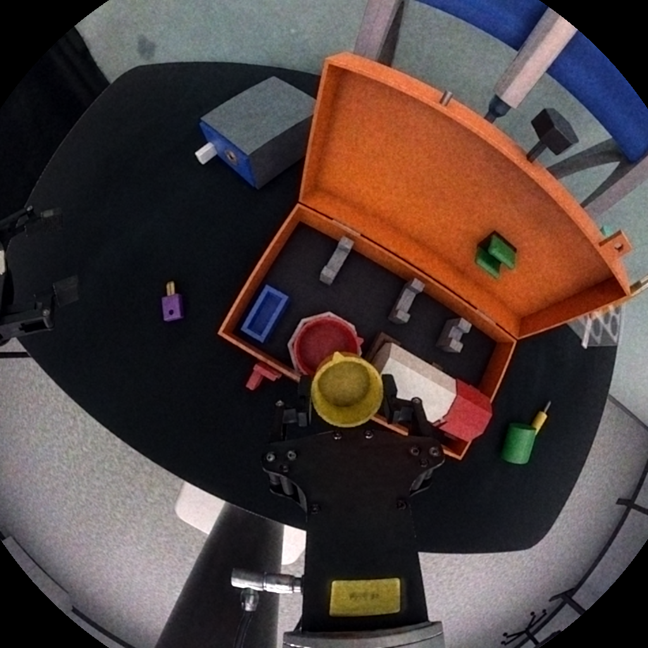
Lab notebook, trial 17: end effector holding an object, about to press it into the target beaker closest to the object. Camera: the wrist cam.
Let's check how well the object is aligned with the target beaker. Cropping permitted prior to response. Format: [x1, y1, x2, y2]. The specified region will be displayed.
[250, 300, 470, 520]
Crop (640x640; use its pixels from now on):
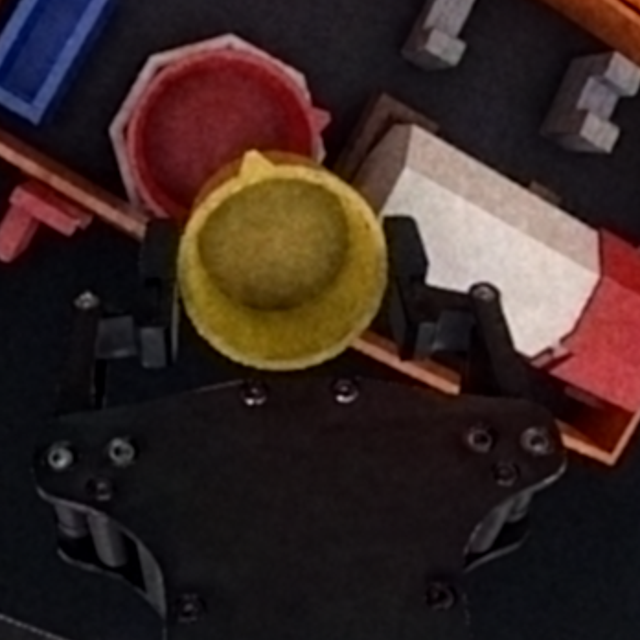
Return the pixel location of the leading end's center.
(272, 236)
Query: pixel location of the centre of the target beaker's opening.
(223, 144)
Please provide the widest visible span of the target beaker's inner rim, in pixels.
177
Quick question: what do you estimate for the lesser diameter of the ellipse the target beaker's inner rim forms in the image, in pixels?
172
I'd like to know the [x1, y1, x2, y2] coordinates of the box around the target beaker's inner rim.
[135, 56, 310, 231]
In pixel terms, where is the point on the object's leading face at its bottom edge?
(272, 318)
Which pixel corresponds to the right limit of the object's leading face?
(357, 235)
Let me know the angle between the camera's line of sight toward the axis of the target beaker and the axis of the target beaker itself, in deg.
4
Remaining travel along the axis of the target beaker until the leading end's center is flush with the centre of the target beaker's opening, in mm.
Can't tell exactly when looking along the axis: roughly 0 to 21 mm. A side view would help.
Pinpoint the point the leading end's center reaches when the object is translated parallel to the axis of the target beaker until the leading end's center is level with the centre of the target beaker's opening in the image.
(268, 231)
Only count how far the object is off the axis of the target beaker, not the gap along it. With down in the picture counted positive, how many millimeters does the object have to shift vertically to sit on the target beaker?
-25.5 mm
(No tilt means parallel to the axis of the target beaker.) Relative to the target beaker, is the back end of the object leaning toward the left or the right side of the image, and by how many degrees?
Toward the left side, 4 degrees
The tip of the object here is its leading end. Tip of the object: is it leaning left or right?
Right.
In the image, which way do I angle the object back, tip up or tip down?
Tip down
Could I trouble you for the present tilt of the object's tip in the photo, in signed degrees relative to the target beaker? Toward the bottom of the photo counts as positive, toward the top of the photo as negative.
-2°
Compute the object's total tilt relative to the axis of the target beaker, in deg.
5
